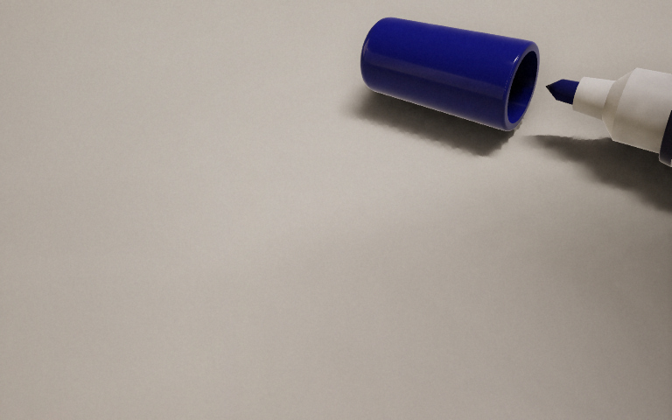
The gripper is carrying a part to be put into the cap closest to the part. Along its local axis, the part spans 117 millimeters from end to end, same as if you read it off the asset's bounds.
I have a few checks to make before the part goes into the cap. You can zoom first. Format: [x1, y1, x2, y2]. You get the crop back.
[422, 0, 672, 250]
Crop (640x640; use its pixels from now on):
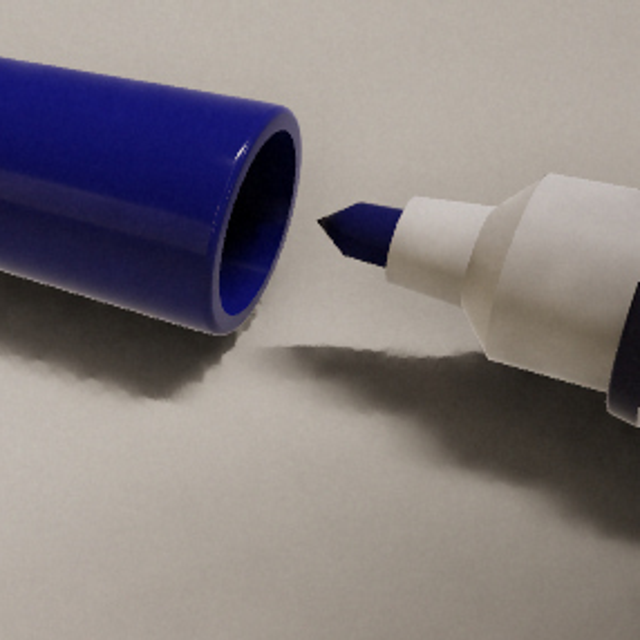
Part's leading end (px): [316, 220]
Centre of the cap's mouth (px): [258, 224]
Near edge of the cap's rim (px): [229, 218]
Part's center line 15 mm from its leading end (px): [507, 264]
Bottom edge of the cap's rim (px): [231, 315]
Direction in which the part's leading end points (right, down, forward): [-0.82, -0.31, 0.48]
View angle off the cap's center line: 73°
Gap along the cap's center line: 4.8 mm
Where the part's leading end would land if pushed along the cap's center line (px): [259, 207]

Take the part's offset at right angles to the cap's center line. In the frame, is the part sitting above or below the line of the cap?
Above

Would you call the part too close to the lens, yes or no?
Yes

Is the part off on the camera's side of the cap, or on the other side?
the camera's side
